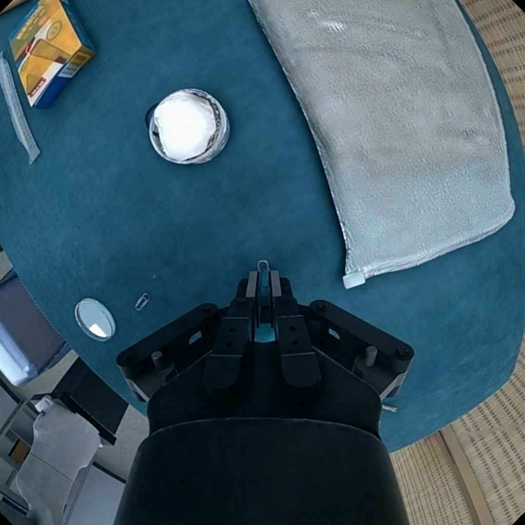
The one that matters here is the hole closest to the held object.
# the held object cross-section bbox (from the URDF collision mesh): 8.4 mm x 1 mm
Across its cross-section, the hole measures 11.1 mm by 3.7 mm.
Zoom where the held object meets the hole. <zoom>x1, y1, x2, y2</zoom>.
<zoom>220, 240, 320, 340</zoom>
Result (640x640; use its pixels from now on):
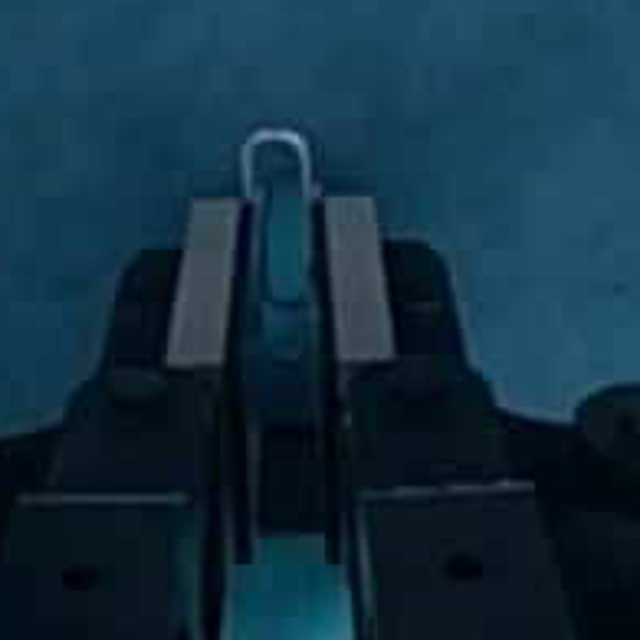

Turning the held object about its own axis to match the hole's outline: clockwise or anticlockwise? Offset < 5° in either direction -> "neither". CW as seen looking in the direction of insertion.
neither

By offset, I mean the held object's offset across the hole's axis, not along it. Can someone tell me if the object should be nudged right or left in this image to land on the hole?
It should be nudged right.

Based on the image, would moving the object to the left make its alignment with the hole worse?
Yes

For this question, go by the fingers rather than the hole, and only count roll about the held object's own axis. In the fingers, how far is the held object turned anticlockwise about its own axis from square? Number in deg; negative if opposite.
-1

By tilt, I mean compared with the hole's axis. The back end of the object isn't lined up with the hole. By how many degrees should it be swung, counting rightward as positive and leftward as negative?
+4°

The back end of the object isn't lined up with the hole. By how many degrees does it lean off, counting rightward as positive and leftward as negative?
-4°

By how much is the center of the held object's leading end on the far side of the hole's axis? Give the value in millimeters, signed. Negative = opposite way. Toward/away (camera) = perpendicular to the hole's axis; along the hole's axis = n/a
10.1
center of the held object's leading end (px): (290, 364)
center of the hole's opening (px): (294, 433)
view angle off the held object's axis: 60°
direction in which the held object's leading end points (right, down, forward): [0.05, 0.93, 0.37]
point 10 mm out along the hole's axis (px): (297, 354)
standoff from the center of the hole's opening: 2.9 mm
